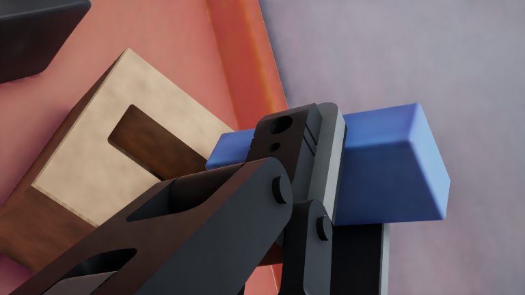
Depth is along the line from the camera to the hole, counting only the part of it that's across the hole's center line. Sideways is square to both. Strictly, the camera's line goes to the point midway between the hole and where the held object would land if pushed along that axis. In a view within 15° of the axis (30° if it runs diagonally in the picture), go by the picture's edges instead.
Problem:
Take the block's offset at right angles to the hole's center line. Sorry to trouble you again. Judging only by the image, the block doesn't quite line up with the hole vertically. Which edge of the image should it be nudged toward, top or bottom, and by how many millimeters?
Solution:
Top, 20.2 mm
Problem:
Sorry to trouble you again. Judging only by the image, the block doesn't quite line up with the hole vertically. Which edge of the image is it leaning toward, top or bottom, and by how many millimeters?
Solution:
Bottom, 20.2 mm
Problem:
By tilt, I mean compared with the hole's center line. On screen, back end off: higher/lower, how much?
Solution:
Lower, 21.4°
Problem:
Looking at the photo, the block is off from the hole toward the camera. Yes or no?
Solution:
No
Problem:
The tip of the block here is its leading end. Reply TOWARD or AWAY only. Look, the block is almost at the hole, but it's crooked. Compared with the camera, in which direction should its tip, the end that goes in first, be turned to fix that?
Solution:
AWAY
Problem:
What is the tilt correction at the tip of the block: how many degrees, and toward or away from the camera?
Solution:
7.2° away from the camera
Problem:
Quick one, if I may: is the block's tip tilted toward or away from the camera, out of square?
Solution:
Toward
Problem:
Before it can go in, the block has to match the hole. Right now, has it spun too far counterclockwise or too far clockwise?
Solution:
clockwise
